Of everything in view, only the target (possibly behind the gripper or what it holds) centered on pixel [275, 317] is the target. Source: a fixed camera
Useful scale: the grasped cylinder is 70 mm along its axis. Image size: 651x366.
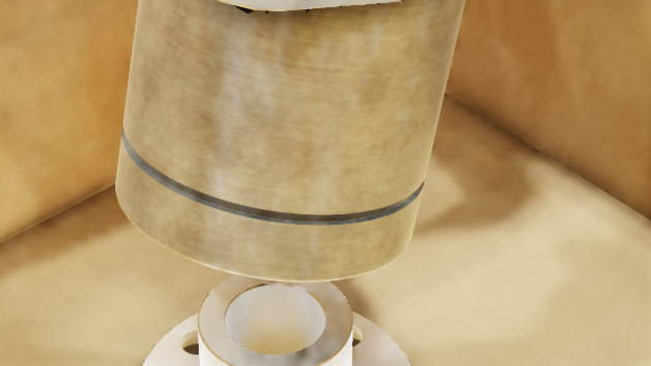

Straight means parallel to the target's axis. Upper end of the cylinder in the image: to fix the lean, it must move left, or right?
left
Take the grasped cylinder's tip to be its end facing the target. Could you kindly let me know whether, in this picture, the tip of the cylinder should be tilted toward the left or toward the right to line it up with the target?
The tip should be tilted toward the right.
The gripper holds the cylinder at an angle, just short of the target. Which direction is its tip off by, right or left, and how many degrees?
Left, 10 degrees
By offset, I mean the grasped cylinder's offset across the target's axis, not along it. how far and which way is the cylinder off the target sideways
2 mm left
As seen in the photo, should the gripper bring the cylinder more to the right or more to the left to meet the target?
It should bring it more to the right.
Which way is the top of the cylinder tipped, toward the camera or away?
away
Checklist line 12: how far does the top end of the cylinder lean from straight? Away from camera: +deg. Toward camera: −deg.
12°
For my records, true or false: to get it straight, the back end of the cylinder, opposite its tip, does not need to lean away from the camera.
True
